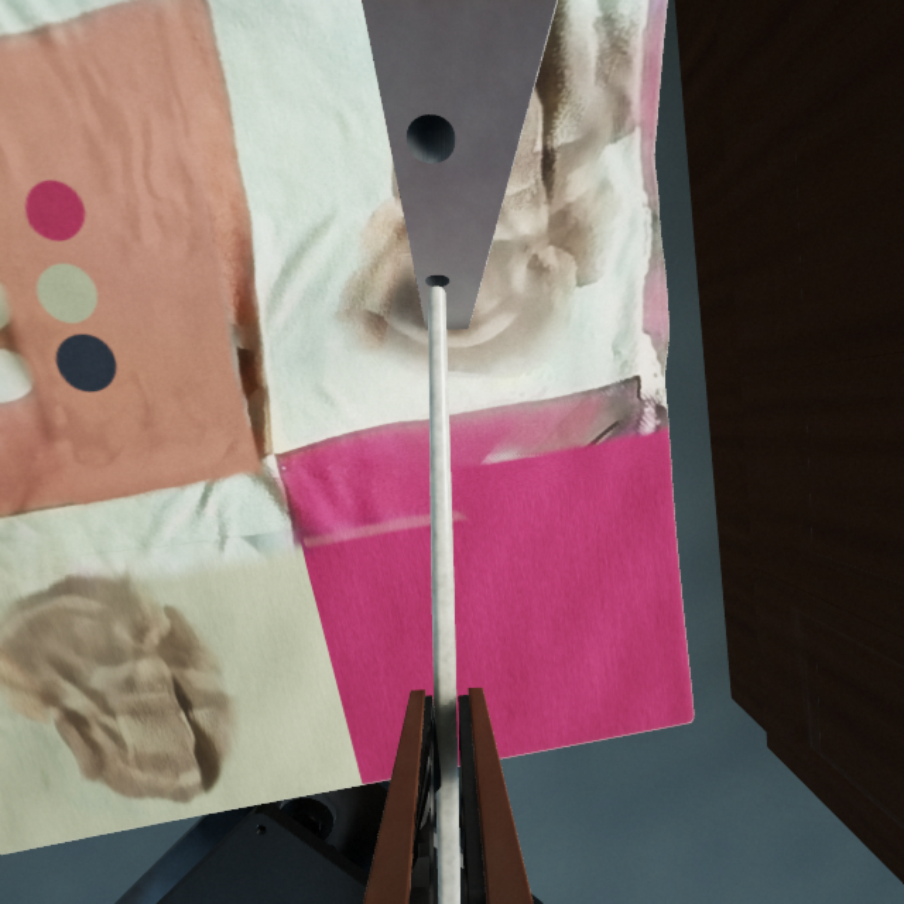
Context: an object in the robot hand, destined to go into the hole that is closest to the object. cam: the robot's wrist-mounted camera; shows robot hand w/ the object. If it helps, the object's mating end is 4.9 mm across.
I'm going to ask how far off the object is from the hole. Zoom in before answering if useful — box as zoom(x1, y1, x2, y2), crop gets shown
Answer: zoom(140, 50, 550, 460)
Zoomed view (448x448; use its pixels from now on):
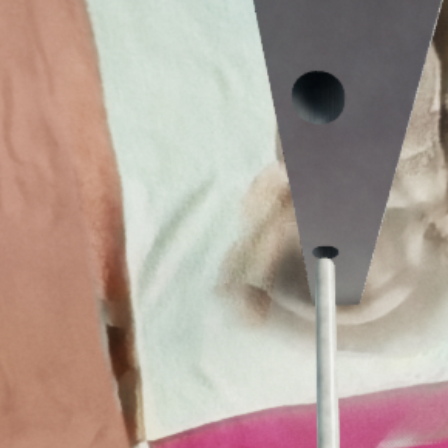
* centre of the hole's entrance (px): (318, 99)
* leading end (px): (324, 261)
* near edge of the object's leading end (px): (324, 256)
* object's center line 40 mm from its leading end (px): (328, 430)
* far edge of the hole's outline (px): (319, 124)
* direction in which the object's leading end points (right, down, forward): [-0.02, -1.00, -0.08]
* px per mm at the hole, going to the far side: 5.0
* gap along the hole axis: 26 mm
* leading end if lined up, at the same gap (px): (323, 240)
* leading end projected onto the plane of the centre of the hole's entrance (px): (320, 140)

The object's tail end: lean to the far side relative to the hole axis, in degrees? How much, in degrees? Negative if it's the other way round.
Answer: -1

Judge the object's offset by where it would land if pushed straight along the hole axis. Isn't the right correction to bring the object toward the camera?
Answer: Yes

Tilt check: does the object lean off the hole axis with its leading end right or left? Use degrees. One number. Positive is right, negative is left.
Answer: 1

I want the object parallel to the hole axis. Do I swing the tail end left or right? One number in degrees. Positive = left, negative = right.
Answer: -1
